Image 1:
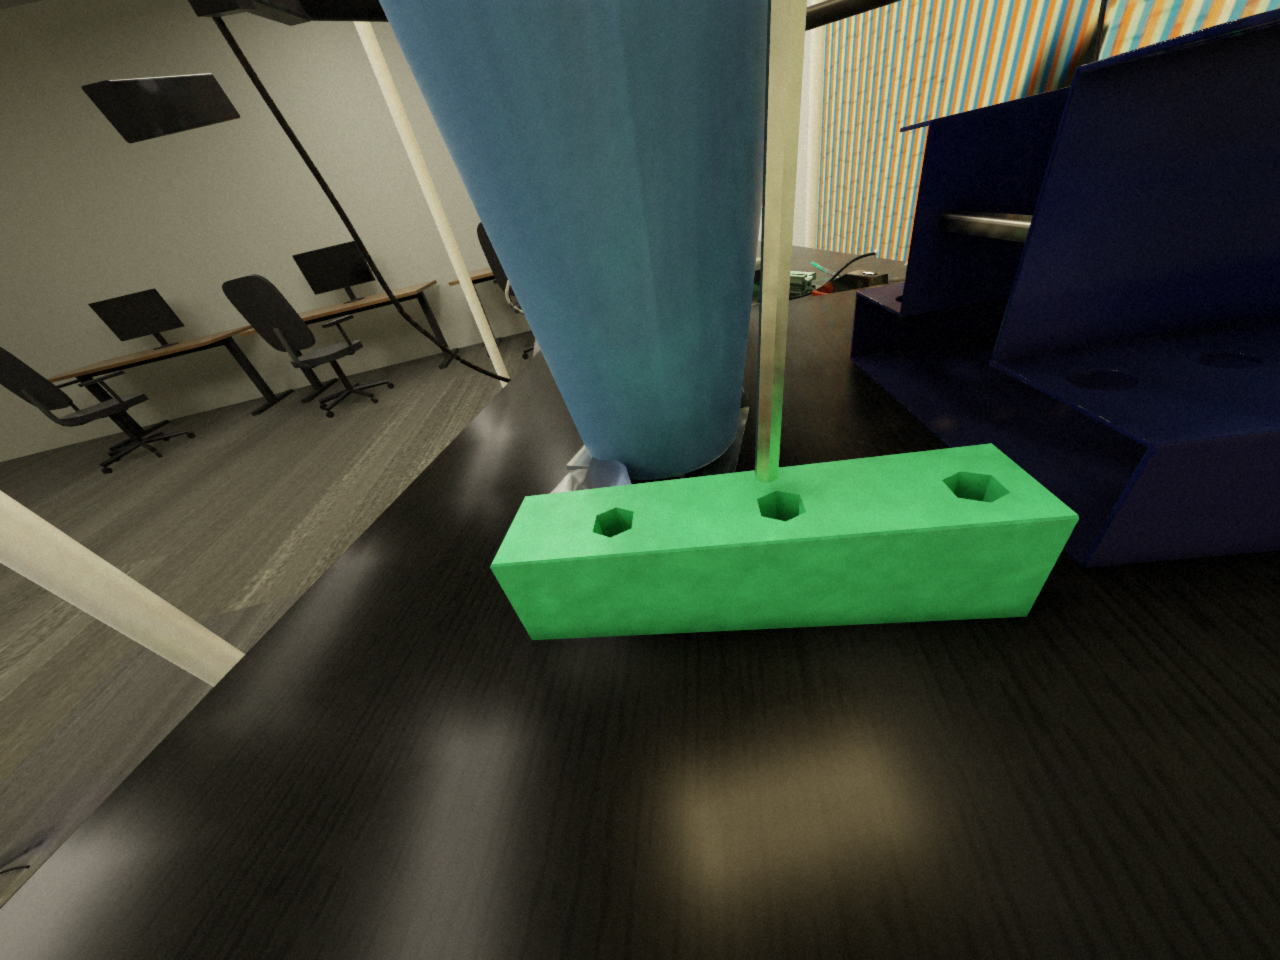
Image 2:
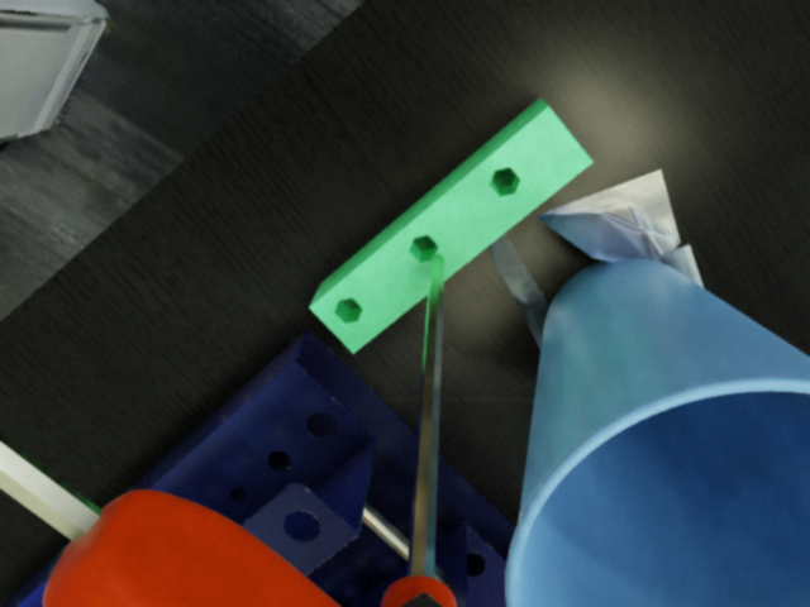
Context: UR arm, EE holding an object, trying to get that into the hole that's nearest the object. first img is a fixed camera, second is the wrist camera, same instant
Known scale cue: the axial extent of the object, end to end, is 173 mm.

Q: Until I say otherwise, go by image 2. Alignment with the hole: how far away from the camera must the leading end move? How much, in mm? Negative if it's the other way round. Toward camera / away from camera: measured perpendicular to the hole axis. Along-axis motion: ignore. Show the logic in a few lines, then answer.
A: Image 2: leading end at (437, 258), hole at (423, 248)
Image 1: leading end at (765, 478), hole at (780, 505)
Let g be the gap along the axis, d the offset away from image 2's camera, and s the offset to the right in image 2
s ≈ 4.7 mm
In image 2 it looks 2.5 mm out along the axis: 0.29 g + 0.96 d - 0.03 s = 2.5
In image 1 it looks 5.1 mm out along the axis: 0.77 g + 0.51 d + 0.38 s = 5.1
Solving: g = 3.1 mm, d = 1.8 mm
So: -1.8
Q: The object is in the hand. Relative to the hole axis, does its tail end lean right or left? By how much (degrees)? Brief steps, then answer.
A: Leading end at (437, 258)
50 mm back along its center line: (427, 332)
If it were straight, that would be at (432, 318)
The difference has a component of 4.1 px left
At about 3.97 px/mm, that's 4.1 / 3.97 = 1.0 mm
Its tail end leans asin(1.0 / 50) = 1° that way, so its leading end points right
So: left, 1°
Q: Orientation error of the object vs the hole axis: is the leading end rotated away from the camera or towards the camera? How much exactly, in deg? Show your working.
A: Leading end at (437, 258)
50 mm back along its center line: (427, 332)
If it were straight, that would be at (432, 318)
The difference has a component of 15.1 px away from the camera
At about 3.67 px/mm, that's 15.1 / 3.67 = 4.1 mm
Its tail end leans asin(4.1 / 50) = 5° that way, so its leading end points towards the camera
So: towards, 5°
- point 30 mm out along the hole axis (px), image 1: (780, 348)
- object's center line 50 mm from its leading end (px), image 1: (784, 153)
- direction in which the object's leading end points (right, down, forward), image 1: [0.12, 0.84, 0.54]
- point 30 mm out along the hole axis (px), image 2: (419, 279)
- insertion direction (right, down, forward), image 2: [0.06, -0.35, 0.93]
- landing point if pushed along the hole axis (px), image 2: (437, 256)
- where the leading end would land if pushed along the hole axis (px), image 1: (766, 491)
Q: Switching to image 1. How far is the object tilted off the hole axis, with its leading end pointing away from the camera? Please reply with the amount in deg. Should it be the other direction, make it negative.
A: -3
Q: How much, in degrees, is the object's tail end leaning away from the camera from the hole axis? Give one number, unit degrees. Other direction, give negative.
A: +3
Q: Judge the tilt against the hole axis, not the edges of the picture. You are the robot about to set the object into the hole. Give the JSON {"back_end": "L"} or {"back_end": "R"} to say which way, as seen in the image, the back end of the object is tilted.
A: {"back_end": "R"}
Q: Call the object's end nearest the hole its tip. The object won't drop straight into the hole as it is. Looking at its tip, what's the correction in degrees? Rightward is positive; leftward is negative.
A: +4°
